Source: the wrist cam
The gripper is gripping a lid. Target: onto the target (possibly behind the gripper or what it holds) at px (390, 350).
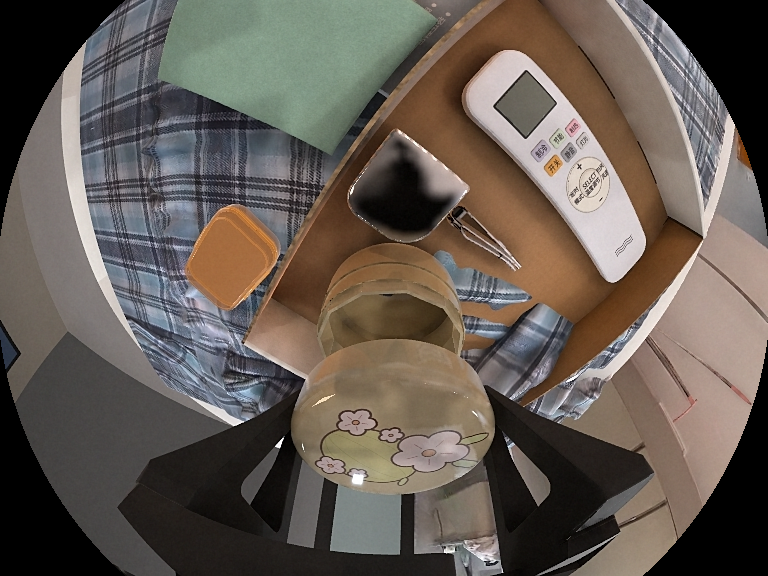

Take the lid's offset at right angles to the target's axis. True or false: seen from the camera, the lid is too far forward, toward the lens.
False
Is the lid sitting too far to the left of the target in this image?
No
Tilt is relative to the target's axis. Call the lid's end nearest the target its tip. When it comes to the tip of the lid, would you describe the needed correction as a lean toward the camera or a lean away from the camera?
Toward
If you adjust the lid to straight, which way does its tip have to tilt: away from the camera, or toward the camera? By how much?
Toward the camera, 14 degrees
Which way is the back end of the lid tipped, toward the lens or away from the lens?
Toward the lens
